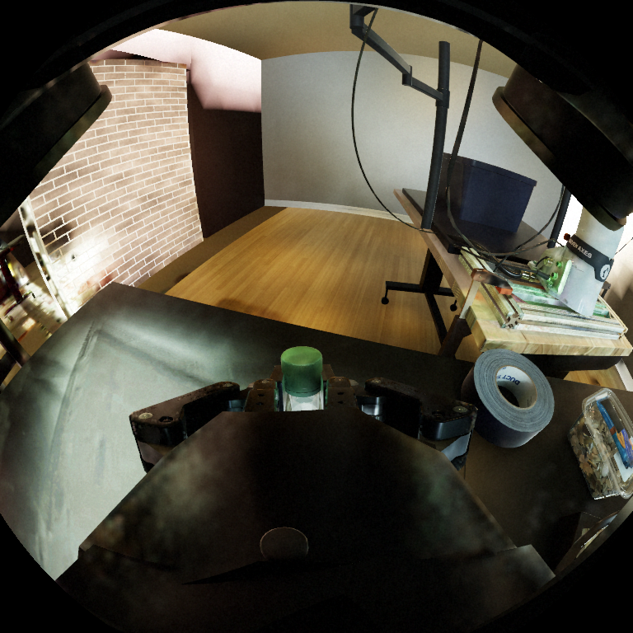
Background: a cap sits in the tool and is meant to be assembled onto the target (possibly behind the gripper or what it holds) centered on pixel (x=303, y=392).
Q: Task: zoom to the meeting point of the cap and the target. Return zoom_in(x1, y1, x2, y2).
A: zoom_in(240, 330, 340, 430)
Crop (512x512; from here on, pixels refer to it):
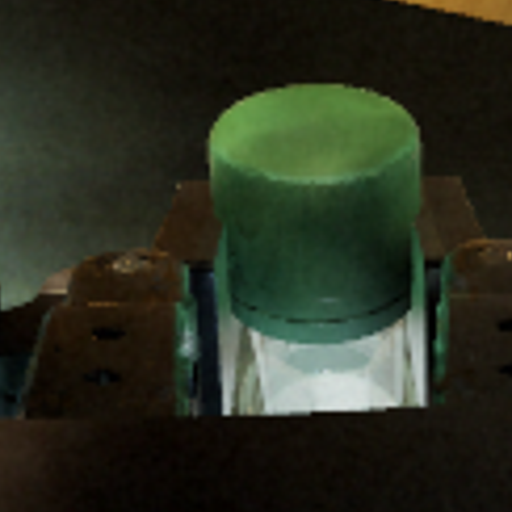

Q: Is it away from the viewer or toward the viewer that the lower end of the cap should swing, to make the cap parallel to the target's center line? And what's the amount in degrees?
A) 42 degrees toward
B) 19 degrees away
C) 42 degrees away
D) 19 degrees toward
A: B

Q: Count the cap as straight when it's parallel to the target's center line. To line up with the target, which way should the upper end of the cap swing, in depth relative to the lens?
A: Toward the lens

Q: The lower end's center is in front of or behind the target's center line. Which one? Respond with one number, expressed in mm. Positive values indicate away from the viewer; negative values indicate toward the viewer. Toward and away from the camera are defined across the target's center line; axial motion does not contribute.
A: 1.6

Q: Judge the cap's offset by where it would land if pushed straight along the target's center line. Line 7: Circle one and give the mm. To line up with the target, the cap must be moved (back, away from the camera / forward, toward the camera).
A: Forward, toward the camera, 1.6 mm
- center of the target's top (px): (323, 319)
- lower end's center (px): (321, 285)
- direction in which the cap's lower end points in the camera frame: [0.01, 0.94, 0.35]
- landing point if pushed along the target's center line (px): (322, 309)
